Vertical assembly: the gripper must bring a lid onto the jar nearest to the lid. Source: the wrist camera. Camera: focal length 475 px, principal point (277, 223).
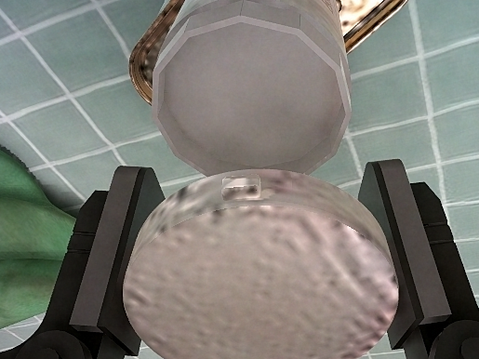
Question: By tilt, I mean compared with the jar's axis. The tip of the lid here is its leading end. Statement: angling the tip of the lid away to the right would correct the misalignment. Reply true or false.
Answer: true

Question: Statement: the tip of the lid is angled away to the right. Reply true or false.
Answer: false

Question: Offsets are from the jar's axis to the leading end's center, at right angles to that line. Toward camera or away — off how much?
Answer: 15.1 mm away from the camera.

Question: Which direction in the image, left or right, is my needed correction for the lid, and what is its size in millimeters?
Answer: Left, 6.6 mm

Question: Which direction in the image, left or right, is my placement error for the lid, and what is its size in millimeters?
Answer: Right, 6.6 mm

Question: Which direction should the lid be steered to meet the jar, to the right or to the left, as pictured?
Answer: It should be steered to the left.

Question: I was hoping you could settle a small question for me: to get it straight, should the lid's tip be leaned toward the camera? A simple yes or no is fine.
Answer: Yes

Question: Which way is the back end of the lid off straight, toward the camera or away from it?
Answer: Toward the camera, by 7°.

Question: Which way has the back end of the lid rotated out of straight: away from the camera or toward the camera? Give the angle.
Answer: Toward the camera, 7°
